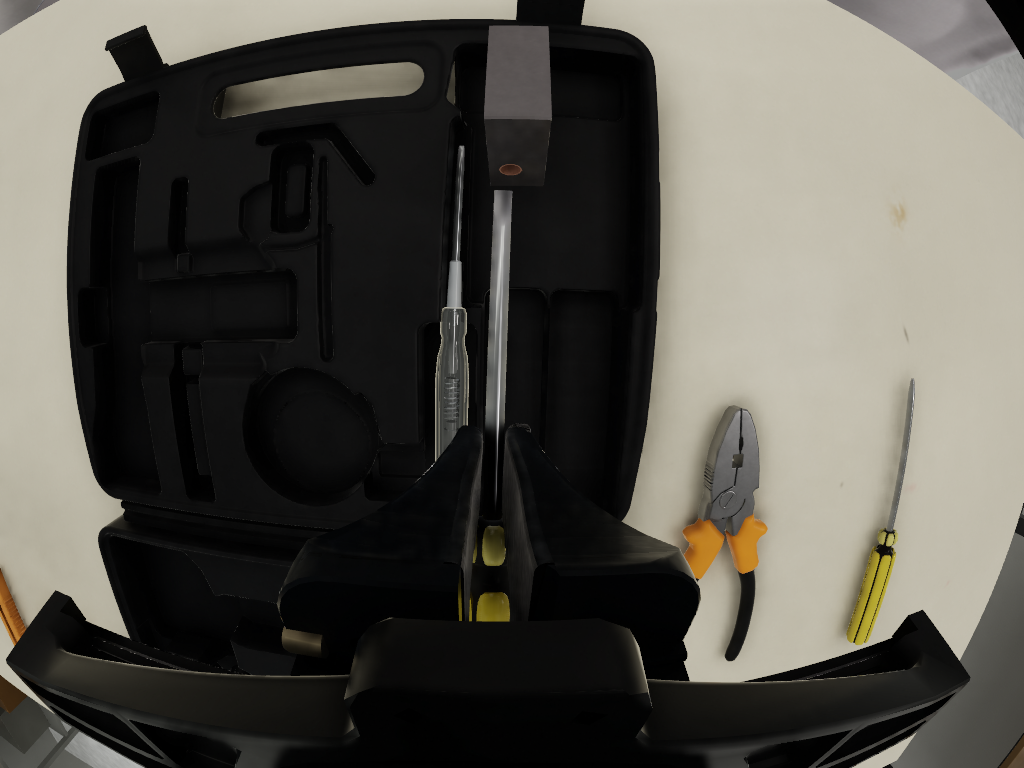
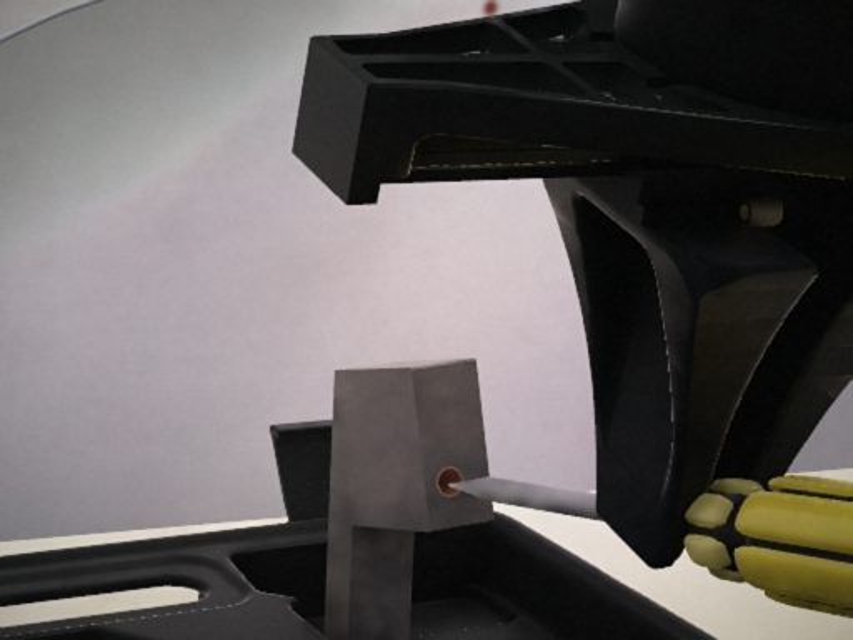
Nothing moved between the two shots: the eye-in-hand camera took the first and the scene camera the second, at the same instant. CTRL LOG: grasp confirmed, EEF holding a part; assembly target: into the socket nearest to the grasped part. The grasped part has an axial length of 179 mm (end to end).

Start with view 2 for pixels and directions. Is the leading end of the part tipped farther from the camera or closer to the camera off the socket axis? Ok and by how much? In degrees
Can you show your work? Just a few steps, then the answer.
Leading end at (459, 484)
50 mm back along its center line: (590, 505)
If it were straight, that would be at (592, 490)
The difference has a component of 1.6 px closer to the camera
At about 4.39 px/mm, that's 1.6 / 4.39 = 0.4 mm
Its back end leans asin(0.4 / 50) = 0° that way
So: 0°
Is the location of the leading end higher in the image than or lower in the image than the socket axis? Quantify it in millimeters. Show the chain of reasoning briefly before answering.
Leading end at (459, 484), socket at (449, 481)
Gap along the axis ≈ 7.2 mm
Pushed straight in, it lands at (442, 483)
Its miss has a component of 1.8 px down in the image
Scale that way ≈ 4.73 px/mm
Offset = 1.8 / 4.73 = 0.4 mm
So: 0.4 mm lower
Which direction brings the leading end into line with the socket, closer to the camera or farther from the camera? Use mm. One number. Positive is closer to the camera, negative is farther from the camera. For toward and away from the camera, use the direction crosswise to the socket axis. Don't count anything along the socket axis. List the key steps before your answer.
View 2: leading end at (459, 484), socket at (449, 481)
View 1: leading end at (503, 191), socket at (510, 169)
Let g be the gap along the axis, d the offset away from view 2's camera, and s the offset downward in view 2
s ≈ 0.4 mm
In view 2 it looks 2.0 mm out along the axis: 0.5 g + 0.86 d = 2.0
In view 1 it looks 6.2 mm out along the axis: 0.86 g + 0.09 d + 0.51 s = 6.2
Solving: g = 7.2 mm, d = -1.8 mm
So: -1.8
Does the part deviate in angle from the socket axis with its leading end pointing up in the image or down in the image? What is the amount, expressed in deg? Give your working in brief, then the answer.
Leading end at (459, 484)
50 mm back along its center line: (590, 505)
If it were straight, that would be at (592, 490)
The difference has a component of 14.9 px down in the image
At about 5.28 px/mm, that's 14.9 / 5.28 = 2.8 mm
Its back end leans asin(2.8 / 50) = 3° that way, so its leading end points up in the image
So: 3° up
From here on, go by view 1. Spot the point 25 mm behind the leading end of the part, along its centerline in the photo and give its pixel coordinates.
(500, 274)
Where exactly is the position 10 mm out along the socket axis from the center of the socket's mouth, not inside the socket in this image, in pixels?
(510, 199)
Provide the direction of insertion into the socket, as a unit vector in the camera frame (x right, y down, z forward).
[0.01, -1.00, 0.09]
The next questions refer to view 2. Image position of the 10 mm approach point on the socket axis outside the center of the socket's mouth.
(474, 482)
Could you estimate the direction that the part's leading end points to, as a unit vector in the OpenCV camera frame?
[-0.48, -0.02, 0.88]
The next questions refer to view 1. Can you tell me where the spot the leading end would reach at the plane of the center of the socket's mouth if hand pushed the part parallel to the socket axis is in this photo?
(503, 169)
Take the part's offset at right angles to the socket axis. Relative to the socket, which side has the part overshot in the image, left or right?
Left
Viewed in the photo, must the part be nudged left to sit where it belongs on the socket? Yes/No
No
